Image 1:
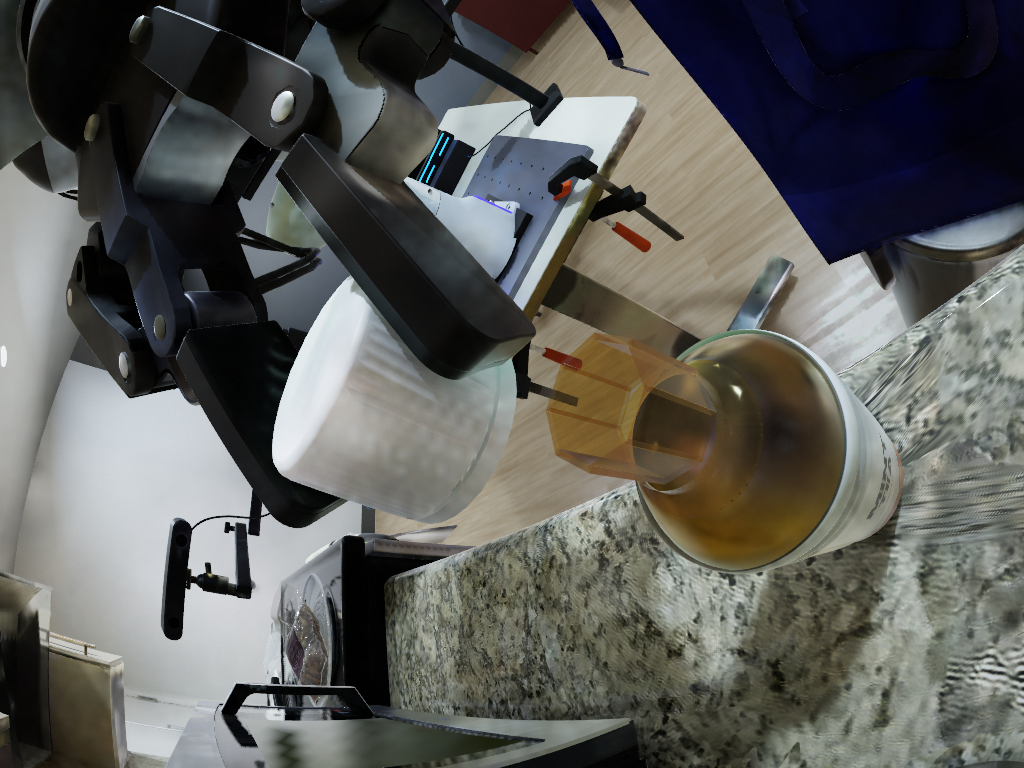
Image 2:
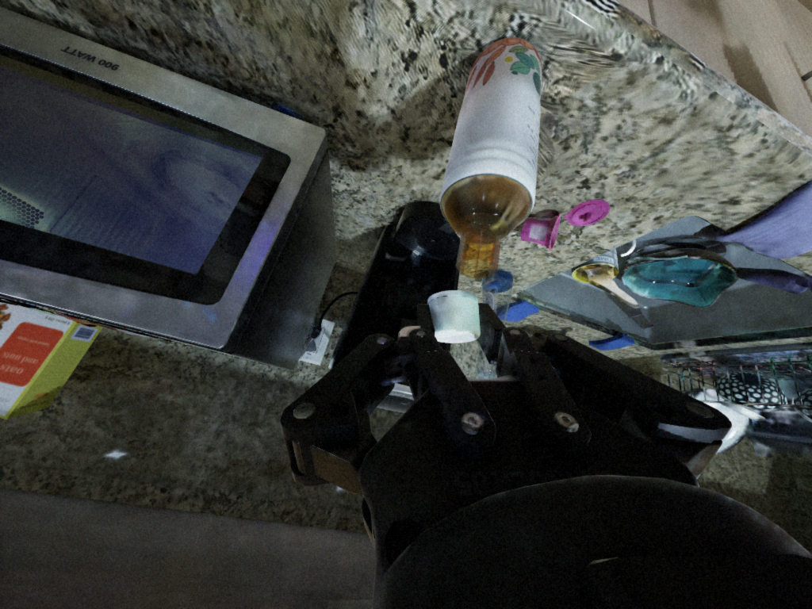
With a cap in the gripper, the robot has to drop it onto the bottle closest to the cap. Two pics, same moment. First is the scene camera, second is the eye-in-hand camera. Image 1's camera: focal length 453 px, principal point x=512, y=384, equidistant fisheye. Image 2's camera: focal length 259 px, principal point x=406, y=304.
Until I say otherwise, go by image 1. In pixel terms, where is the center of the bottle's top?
x=592, y=400
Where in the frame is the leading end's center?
x=449, y=428
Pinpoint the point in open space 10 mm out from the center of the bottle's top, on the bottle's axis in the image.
x=551, y=387
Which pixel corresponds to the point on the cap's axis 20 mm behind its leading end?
x=338, y=380
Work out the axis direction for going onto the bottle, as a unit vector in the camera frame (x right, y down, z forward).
[0.81, 0.24, 0.54]
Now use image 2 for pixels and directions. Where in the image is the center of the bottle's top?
x=476, y=268
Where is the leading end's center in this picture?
x=452, y=300
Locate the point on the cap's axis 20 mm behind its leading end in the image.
x=452, y=330
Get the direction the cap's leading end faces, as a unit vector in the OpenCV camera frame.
[0.05, -0.92, 0.38]
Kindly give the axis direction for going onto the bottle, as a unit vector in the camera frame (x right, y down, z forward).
[0.22, -0.91, 0.34]
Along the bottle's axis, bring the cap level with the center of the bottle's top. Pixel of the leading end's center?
x=458, y=267
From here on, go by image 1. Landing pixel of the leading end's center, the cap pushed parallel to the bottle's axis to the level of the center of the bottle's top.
x=561, y=451
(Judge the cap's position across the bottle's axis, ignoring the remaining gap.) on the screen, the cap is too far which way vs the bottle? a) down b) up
a
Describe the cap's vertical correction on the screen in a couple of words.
Move it up
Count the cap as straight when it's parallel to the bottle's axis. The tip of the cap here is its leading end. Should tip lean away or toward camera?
toward
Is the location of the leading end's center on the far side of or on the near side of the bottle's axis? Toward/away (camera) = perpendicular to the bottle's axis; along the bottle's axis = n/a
far side
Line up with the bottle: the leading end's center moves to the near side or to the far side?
near side
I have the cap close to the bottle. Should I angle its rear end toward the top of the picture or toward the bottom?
Bottom
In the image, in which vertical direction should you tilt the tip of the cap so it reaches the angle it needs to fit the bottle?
Up
